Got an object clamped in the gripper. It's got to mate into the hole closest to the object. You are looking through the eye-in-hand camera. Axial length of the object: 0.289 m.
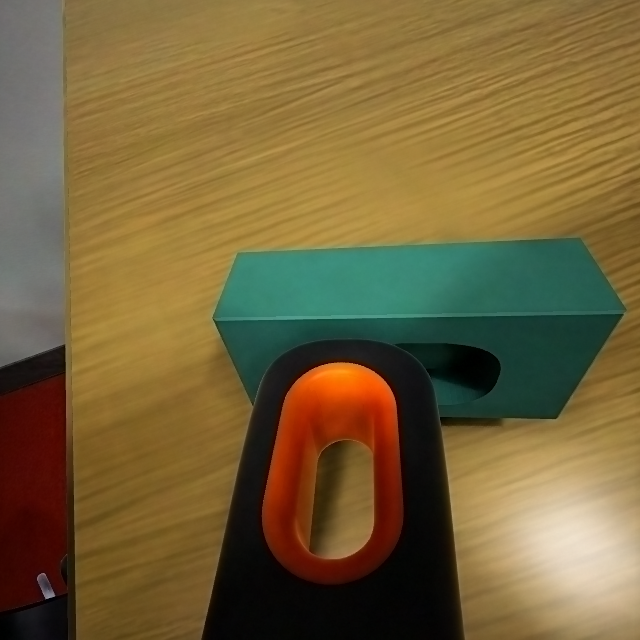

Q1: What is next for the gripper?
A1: Shift the object 16 mm to the right and 11 mm away from the viewer. Then slide it straight in.
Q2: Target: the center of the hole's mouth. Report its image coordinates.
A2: (418, 377)
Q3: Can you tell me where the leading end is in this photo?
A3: (348, 357)
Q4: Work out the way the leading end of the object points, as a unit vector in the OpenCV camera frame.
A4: [0.09, -0.72, 0.69]
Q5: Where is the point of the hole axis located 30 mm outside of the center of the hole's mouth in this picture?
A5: (431, 503)
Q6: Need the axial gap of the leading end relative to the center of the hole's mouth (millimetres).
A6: 2
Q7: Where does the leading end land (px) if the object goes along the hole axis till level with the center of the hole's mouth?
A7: (348, 351)
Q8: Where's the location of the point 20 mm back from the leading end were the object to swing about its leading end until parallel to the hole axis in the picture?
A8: (344, 437)
